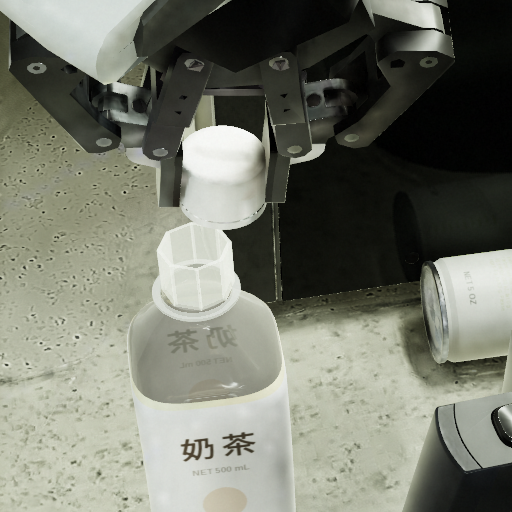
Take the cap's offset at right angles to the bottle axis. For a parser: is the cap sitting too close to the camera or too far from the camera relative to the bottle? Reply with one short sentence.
It is too far from the camera.

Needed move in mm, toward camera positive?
13.3 mm

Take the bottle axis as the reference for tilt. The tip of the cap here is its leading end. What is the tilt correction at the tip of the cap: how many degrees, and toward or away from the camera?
3° toward the camera

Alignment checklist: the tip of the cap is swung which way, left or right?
left

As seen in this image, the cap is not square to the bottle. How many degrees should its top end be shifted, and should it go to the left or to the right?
3 degrees, to the left

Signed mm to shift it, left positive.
11.4 mm

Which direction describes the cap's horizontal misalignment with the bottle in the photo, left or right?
Right

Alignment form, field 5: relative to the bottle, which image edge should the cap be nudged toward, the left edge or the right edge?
Left edge
